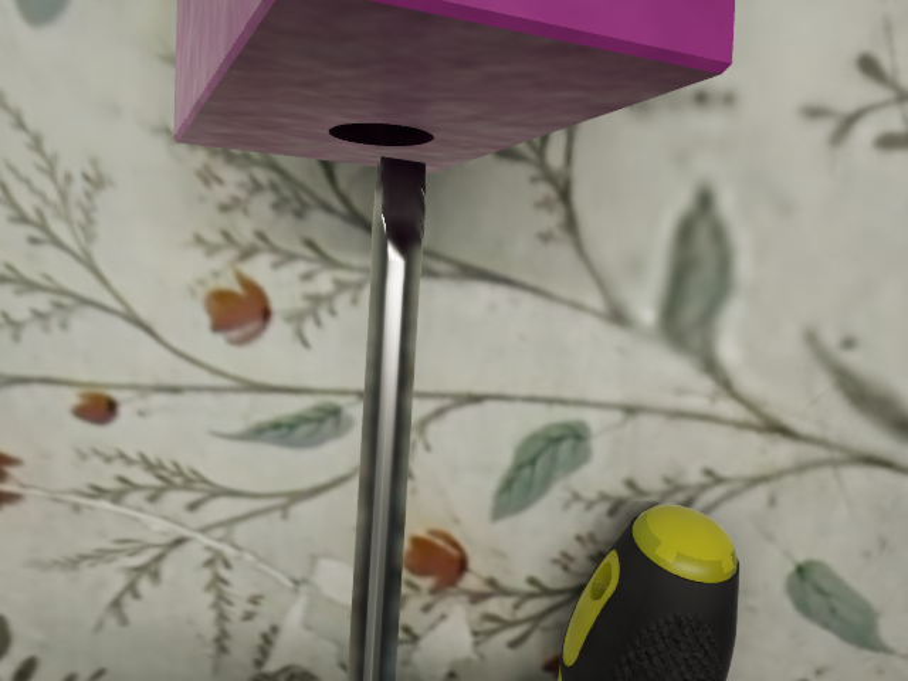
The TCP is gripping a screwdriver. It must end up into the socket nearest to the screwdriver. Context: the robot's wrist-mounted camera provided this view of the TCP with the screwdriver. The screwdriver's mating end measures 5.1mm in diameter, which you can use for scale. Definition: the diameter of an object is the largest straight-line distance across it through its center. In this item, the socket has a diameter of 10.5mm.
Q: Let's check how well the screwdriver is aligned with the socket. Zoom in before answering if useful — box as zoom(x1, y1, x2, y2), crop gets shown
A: zoom(270, 40, 670, 440)
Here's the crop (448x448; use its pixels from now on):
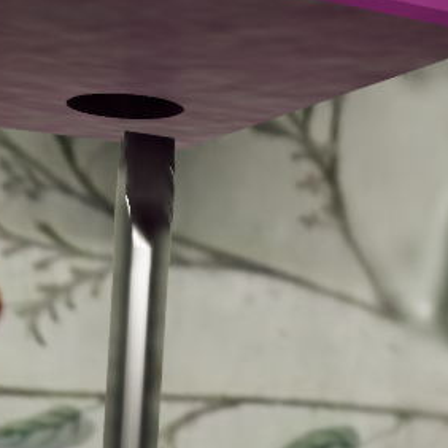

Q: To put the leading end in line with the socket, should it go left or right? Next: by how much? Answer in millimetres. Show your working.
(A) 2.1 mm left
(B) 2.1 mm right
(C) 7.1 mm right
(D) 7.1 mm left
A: Leading end at (148, 134), socket at (125, 107)
Gap along the axis ≈ 2.7 mm
Pushed straight in, it lands at (149, 103)
Its miss has a component of 24.4 px right
Scale that way ≈ 11.47 px/mm
Offset = 24.4 / 11.47 = 2.1 mm
So: A

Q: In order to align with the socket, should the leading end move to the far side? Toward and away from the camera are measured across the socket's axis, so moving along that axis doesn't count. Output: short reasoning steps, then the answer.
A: Leading end at (148, 134), socket at (125, 107)
Gap along the axis ≈ 2.7 mm
Pushed straight in, it lands at (149, 103)
Its miss has a component of 5.3 px to the near side
Scale that way ≈ 2.47 px/mm
Offset = 5.3 / 2.47 = 2.1 mm
So: Yes

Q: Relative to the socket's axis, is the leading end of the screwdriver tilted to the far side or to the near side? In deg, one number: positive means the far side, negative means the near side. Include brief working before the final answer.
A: Leading end at (148, 134)
20 mm back along its center line: (135, 365)
If it were straight, that would be at (140, 365)
The difference has a component of 0.2 px to the near side
At about 0.79 px/mm, that's 0.2 / 0.79 = 0.3 mm
Its rear end leans asin(0.3 / 20) = 1° that way, so its leading end points to the far side
So: 1

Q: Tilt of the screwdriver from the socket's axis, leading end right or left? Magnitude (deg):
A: 1° right
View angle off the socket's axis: 78°
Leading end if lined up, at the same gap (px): (124, 138)
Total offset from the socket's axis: 3.0 mm
